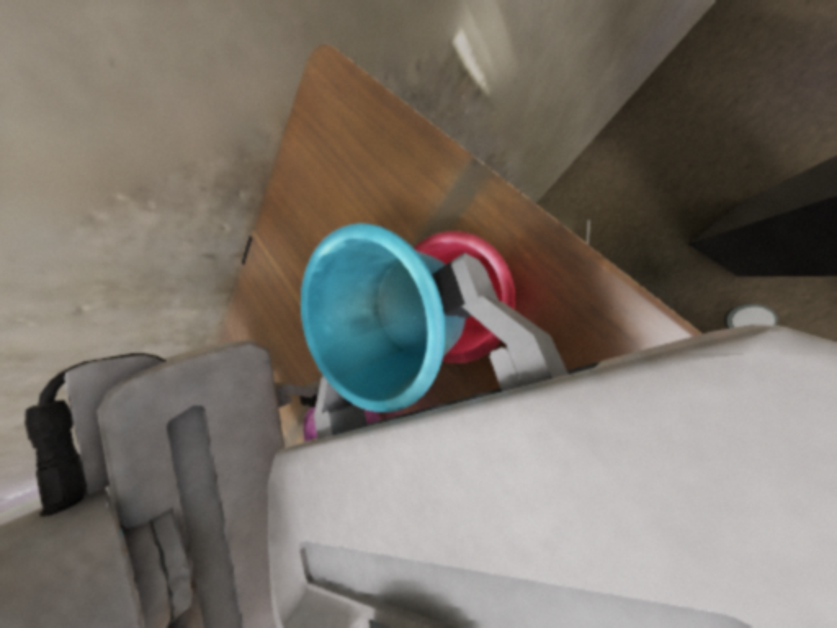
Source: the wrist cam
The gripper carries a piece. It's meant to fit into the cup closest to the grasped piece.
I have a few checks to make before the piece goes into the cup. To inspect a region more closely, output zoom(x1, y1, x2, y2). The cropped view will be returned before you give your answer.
zoom(350, 190, 560, 400)
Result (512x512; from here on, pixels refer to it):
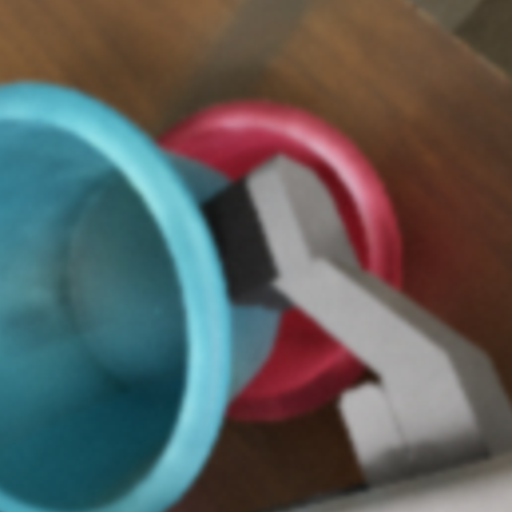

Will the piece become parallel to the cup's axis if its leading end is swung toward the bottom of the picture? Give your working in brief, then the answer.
Leading end at (166, 284)
30 mm back along its center line: (79, 307)
If it were straight, that would be at (77, 300)
The difference has a component of 7.1 px toward the bottom of the picture
At about 5.44 px/mm, that's 7.1 / 5.44 = 1.3 mm
Its back end leans asin(1.3 / 30) = 2° that way, so its leading end points toward the top of the picture
Answer: yes

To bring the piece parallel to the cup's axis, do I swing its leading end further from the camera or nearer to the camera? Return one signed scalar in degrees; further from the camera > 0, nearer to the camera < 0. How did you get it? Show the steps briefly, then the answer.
If it were straight, the piece would be seen about 33° from end-on
It's seen about 33° from end-on
Its back end leans 33 - 33 = 0°
Answer: 0

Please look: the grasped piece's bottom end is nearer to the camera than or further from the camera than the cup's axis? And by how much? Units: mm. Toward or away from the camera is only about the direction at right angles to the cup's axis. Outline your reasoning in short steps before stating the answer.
Leading end at (166, 284), cup at (230, 265)
Gap along the axis ≈ 6.2 mm
Pushed straight in, it lands at (180, 282)
Its miss has a component of 52.3 px further from the camera
Scale that way ≈ 3.85 px/mm
Offset = 52.3 / 3.85 = 13.6 mm
Answer: further, 13.6 mm

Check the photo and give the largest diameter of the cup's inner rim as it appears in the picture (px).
274 px

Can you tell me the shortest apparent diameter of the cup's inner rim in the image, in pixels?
245 px

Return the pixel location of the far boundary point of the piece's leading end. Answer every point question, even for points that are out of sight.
(72, 299)

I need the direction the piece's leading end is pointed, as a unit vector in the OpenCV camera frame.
[0.53, -0.16, 0.83]

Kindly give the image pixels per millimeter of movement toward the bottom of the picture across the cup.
4.5
